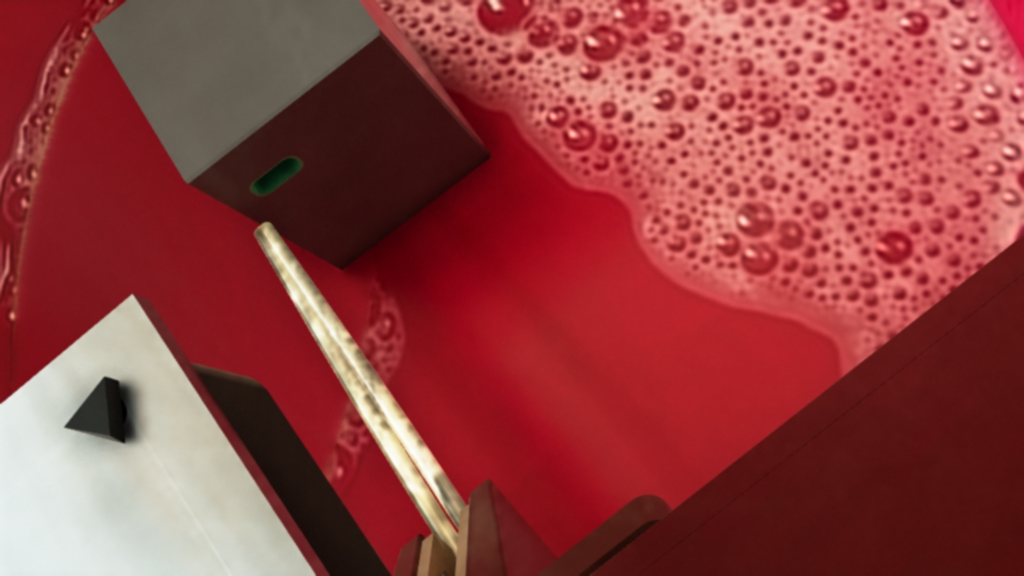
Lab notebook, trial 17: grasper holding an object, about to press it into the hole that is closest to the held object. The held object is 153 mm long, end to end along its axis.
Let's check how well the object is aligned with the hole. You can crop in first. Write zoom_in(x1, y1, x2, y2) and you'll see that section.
zoom_in(120, 110, 390, 380)
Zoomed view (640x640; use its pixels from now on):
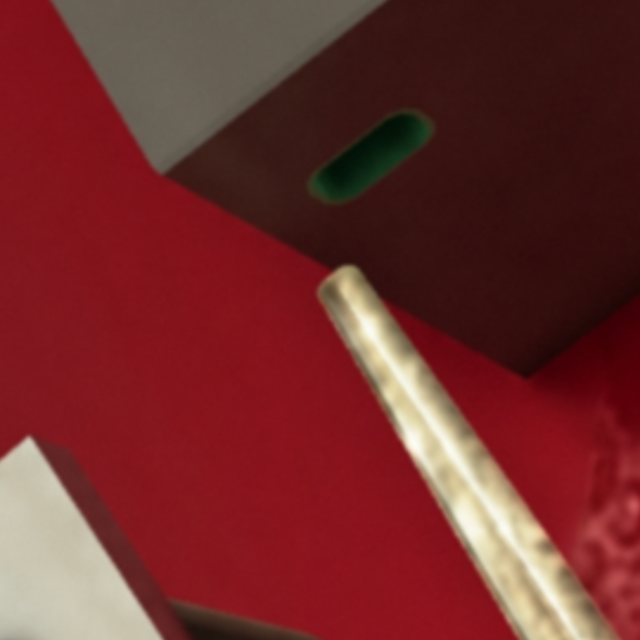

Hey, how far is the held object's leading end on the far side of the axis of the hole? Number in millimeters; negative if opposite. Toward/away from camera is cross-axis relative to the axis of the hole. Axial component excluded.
3.0

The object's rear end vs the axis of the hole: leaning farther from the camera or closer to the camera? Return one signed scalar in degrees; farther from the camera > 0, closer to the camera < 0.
-7
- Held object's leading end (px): [334, 277]
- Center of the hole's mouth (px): [371, 157]
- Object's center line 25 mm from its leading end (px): [517, 559]
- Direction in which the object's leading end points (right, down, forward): [-0.54, -0.72, 0.43]
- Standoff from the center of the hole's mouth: 4.5 mm
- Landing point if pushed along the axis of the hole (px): [302, 225]
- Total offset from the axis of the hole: 6.9 mm
